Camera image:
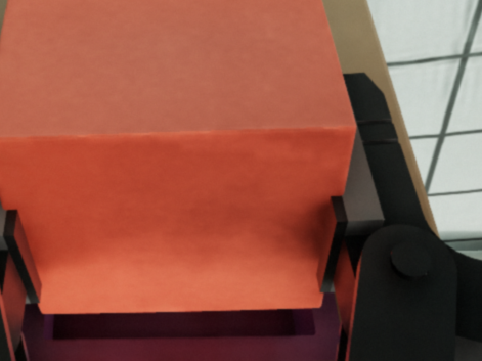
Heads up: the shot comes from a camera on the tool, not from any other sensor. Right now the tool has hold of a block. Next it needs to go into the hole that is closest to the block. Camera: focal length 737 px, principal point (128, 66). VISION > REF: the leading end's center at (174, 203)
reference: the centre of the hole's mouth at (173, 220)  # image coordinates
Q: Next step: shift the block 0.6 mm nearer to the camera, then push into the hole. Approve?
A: No. Swing the block's back end 5° to the right and 6° nearer to the camera, pivoting on its leading end. Then make that move, and push it straight in.
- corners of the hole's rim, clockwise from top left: (56, 125), (280, 123), (317, 335), (43, 339)
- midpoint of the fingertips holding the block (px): (168, 103)
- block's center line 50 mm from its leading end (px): (160, 13)
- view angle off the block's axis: 35°
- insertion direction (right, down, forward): [0.00, 0.64, 0.77]
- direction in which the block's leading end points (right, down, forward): [0.09, 0.72, 0.69]
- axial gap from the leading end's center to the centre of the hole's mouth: 5.8 mm
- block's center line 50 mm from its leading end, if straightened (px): (188, 37)
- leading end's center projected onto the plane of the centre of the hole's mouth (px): (173, 217)
